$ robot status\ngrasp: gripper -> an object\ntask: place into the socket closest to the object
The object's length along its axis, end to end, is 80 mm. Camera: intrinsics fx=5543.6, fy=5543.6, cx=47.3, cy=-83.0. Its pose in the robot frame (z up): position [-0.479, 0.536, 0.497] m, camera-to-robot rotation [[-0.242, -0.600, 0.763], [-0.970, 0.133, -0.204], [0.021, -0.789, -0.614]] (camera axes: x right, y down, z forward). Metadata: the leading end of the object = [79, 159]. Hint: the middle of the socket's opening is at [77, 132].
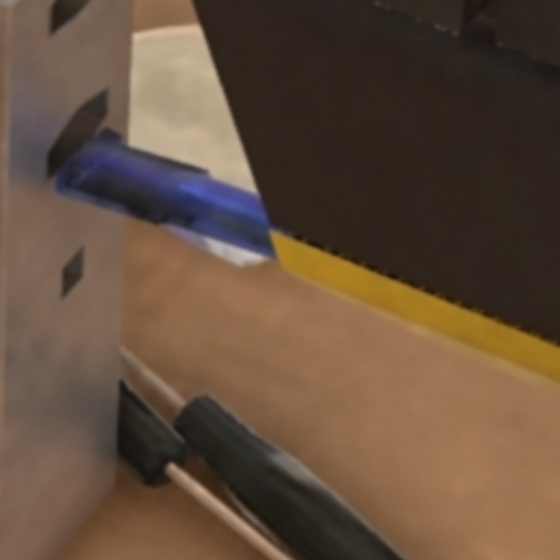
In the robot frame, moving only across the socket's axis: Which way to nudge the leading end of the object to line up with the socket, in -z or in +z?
+z
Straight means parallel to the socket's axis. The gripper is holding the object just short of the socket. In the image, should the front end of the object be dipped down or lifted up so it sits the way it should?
up
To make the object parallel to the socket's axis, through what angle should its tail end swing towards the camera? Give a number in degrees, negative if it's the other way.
-2
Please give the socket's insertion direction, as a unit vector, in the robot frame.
[0.70, 0.72, 0.00]
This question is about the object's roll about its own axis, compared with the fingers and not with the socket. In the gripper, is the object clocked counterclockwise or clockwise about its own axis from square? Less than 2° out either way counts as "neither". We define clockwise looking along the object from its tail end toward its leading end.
Clockwise
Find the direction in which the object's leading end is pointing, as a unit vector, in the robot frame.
[0.70, 0.71, -0.06]
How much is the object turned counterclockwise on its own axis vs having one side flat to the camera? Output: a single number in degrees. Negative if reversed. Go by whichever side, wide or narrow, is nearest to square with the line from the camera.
+36
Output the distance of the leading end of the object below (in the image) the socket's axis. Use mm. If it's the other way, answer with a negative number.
+2.7
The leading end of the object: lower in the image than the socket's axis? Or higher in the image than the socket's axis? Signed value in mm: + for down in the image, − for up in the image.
+2.7
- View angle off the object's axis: 66°
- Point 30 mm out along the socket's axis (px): [316, 226]
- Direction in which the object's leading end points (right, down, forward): [-0.86, -0.28, 0.42]
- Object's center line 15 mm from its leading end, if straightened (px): [197, 206]
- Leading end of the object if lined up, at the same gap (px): [83, 135]
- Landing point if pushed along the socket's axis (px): [72, 156]
